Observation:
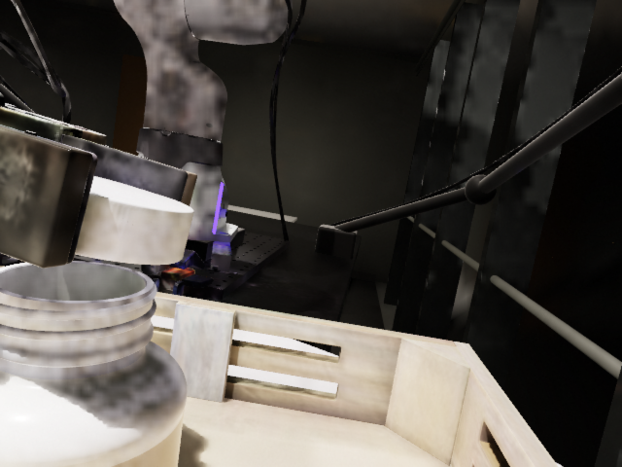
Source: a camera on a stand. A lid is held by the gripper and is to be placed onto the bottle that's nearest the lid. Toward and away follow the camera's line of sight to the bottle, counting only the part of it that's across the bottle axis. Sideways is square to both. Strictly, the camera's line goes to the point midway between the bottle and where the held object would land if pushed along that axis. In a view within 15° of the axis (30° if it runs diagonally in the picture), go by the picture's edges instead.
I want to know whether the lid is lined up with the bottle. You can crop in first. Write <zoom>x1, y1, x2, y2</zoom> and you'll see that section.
<zoom>0, 90, 310, 400</zoom>
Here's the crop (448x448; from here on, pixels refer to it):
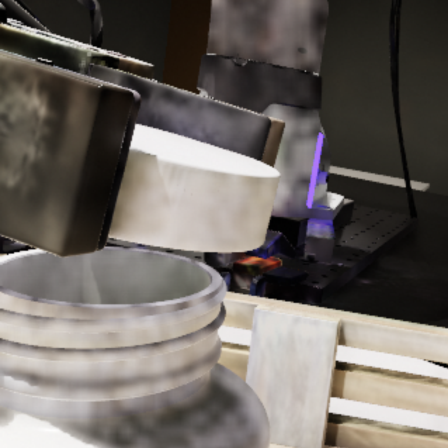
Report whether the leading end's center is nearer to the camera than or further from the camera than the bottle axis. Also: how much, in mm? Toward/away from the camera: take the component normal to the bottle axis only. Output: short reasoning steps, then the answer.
Leading end at (135, 212), bottle at (110, 273)
Gap along the axis ≈ 10.6 mm
Pushed straight on, it lands at (129, 278)
Its miss has a component of 4.2 px nearer to the camera
Scale that way ≈ 1.8 px/mm
Offset = 4.2 / 1.8 = 2.3 mm
Answer: nearer, 2.3 mm
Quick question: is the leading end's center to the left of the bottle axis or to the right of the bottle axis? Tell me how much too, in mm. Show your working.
Leading end at (135, 212), bottle at (110, 273)
Gap along the axis ≈ 10.6 mm
Pushed straight on, it lands at (129, 278)
Its miss has a component of 18.9 px to the right
Scale that way ≈ 6.98 px/mm
Offset = 18.9 / 6.98 = 2.7 mm
Answer: right, 2.7 mm
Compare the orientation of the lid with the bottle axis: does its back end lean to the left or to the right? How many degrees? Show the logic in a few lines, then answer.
Leading end at (135, 212)
10 mm back along its center line: (151, 149)
If it were straight, that would be at (140, 148)
The difference has a component of 10.4 px to the right
At about 7.11 px/mm, that's 10.4 / 7.11 = 1.5 mm
Its back end leans asin(1.5 / 10) = 9° that way, so its leading end points to the left
Answer: right, 9°
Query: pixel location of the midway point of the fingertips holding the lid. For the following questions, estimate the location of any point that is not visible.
(209, 177)
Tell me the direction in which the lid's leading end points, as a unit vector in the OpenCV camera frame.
[-0.28, 0.96, 0.08]
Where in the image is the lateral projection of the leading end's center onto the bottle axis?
(116, 207)
